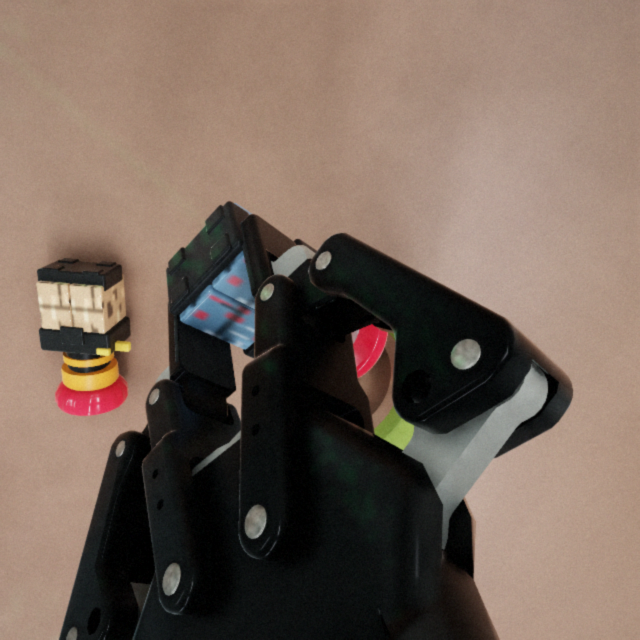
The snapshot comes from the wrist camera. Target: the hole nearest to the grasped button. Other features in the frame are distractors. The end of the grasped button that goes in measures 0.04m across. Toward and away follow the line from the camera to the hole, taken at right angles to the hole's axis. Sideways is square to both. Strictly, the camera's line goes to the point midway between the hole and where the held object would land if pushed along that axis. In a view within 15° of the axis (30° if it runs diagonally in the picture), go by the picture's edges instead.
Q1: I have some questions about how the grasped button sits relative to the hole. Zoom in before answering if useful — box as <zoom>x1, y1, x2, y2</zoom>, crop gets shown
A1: <zoom>90, 190, 470, 570</zoom>
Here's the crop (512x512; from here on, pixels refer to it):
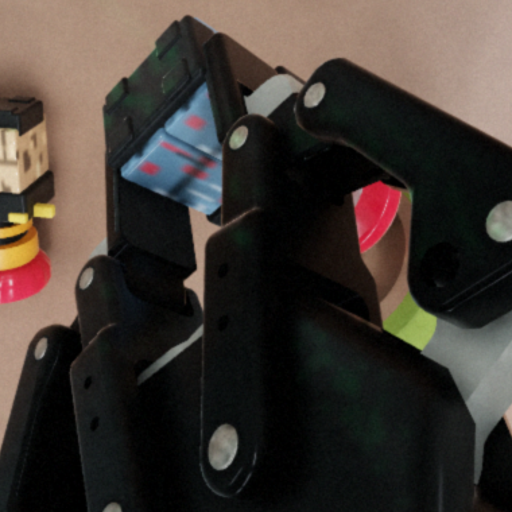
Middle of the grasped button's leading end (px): [355, 202]
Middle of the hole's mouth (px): [346, 254]
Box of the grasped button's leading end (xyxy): [311, 148, 404, 260]
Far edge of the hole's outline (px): [304, 227]
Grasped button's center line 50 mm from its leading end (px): [239, 139]
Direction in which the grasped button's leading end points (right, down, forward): [0.67, 0.37, 0.64]
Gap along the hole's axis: 9.4 mm
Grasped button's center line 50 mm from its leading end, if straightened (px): [255, 137]
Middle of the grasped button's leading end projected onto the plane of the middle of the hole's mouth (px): [371, 212]

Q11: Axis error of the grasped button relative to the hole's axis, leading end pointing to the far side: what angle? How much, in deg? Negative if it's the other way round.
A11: -6.3

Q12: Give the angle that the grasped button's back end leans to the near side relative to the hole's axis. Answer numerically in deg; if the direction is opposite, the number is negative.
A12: -6.3
